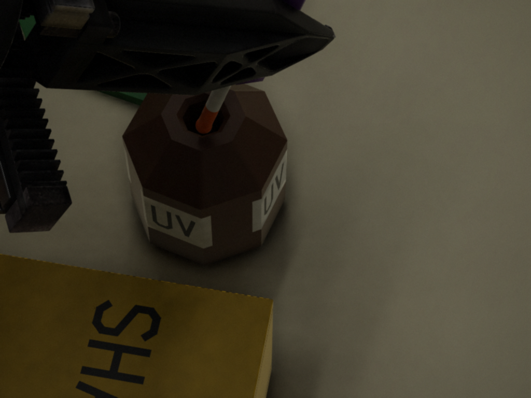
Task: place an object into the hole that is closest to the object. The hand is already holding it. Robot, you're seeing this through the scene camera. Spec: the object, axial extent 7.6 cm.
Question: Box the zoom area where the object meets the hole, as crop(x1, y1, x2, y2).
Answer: crop(150, 90, 270, 210)
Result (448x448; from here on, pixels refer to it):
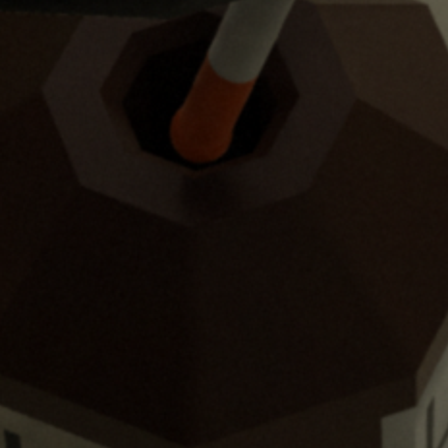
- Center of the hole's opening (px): (199, 93)
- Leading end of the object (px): (193, 148)
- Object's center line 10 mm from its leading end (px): (227, 74)
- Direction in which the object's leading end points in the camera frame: [-0.29, 0.49, 0.82]
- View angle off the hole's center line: 34°
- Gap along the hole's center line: 2.5 mm
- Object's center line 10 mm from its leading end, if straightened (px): (188, 73)
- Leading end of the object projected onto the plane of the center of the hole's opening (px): (194, 166)
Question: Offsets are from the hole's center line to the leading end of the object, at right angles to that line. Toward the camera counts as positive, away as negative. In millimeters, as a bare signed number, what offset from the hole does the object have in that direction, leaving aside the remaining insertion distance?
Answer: 6.4
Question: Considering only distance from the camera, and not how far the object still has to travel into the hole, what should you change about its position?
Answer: Move it farther from the camera
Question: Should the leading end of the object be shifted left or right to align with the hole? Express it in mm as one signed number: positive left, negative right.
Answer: -0.7
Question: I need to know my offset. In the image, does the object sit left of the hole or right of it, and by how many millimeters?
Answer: Left of it, 0.7 mm
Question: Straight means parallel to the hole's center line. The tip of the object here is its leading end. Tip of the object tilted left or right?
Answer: Left
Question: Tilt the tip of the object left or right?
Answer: Right
